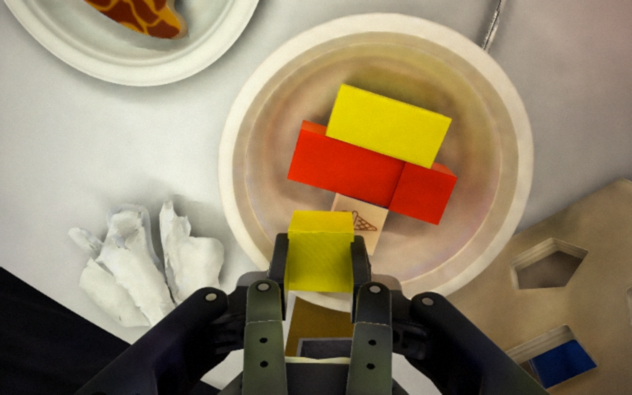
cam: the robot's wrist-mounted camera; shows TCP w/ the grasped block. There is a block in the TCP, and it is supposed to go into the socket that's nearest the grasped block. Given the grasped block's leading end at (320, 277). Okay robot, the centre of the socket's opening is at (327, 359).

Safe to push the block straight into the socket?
Not yet. Swing the block's rear end 5° to the left and 3° nearer to the camera, pivoting on its leading end. Shift the block 4 mm further from the camera. Then push it straight in.
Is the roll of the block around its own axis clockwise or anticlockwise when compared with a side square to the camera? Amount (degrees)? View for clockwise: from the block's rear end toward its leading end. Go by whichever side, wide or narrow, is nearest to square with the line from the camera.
clockwise, 2°
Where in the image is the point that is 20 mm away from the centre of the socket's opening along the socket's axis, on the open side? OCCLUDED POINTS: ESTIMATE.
(325, 329)
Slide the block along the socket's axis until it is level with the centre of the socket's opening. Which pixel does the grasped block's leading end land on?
(327, 364)
